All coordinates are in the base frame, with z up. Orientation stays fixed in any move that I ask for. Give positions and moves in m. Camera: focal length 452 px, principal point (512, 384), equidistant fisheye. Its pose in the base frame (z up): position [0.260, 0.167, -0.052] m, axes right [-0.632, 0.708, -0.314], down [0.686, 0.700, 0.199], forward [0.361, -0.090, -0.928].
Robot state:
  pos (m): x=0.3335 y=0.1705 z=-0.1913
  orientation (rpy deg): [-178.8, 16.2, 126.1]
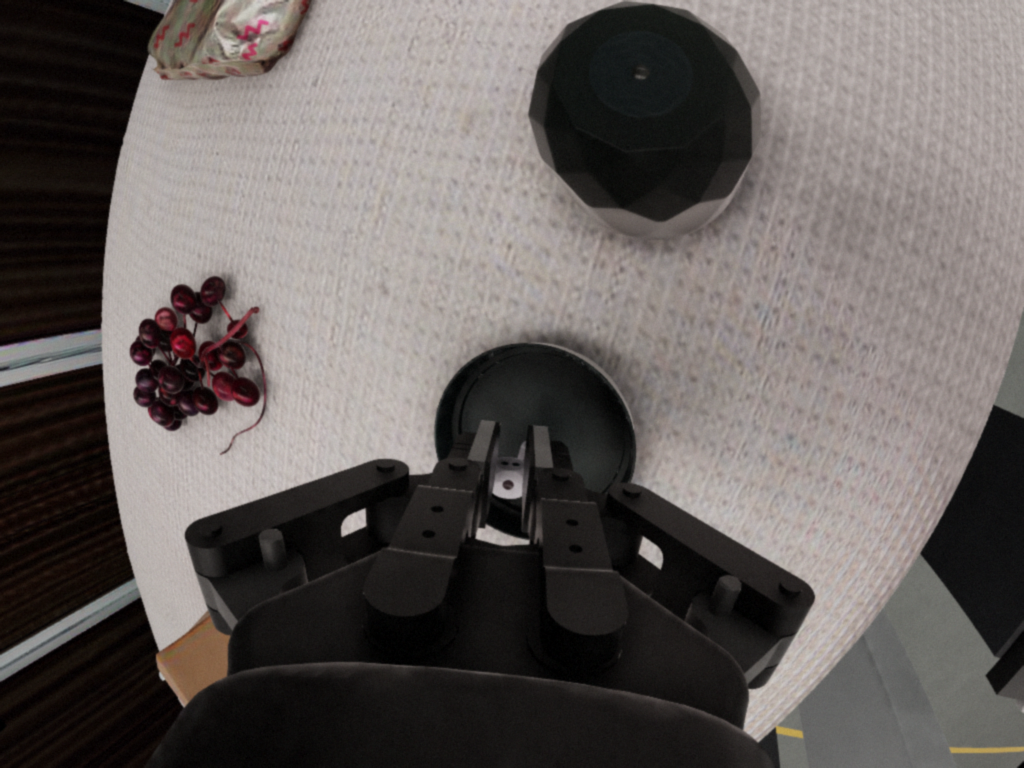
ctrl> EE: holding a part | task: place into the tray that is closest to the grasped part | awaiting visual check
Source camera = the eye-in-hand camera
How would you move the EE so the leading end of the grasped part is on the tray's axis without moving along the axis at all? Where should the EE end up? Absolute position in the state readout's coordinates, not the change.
x=0.3244 y=0.1701 z=-0.1913
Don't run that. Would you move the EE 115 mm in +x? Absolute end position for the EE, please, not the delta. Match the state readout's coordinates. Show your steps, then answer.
Now at x=0.3335 y=0.1705 z=-0.1913
Move by x=0.1150 y=0.0000 z=0.0000
x: 0.3335 + 0.1150 = 0.4485
y: 0.1705 + 0.0000 = 0.1705
z: -0.1913 + 0.0000 = -0.1913
So: x=0.4485 y=0.1705 z=-0.1913
